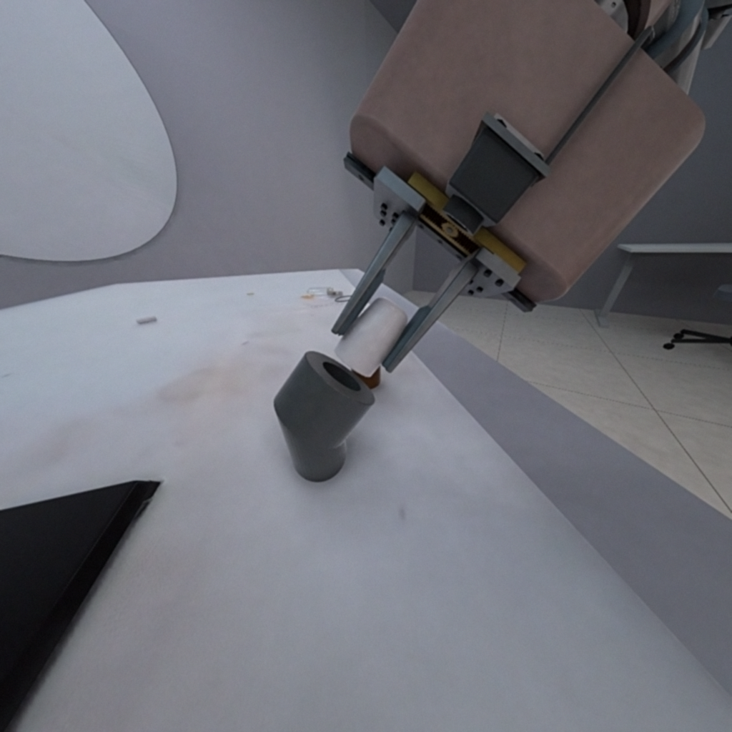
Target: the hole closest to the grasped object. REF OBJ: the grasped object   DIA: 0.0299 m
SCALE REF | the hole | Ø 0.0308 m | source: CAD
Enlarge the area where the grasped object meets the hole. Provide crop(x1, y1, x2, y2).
crop(260, 290, 420, 450)
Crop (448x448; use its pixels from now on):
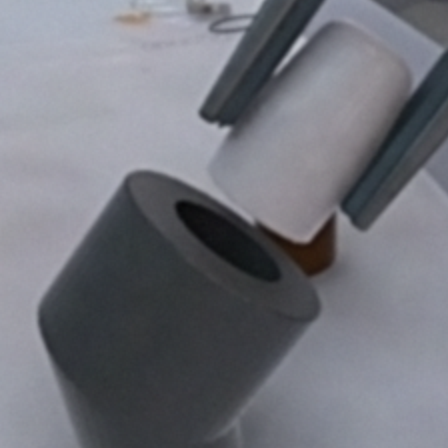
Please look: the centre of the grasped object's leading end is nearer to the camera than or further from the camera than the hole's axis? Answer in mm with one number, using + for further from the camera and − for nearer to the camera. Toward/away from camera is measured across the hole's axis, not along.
-2
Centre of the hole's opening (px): [229, 240]
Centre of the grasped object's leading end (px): [258, 201]
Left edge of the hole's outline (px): [176, 201]
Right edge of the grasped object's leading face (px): [308, 240]
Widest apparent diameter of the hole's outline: 131 px
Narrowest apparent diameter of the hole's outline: 36 px
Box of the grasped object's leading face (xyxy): [205, 162, 308, 243]
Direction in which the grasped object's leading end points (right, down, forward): [-0.61, 0.77, 0.20]
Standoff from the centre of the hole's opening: 12 mm
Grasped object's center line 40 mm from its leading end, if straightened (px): [365, 58]
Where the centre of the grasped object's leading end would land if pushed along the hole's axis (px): [228, 242]
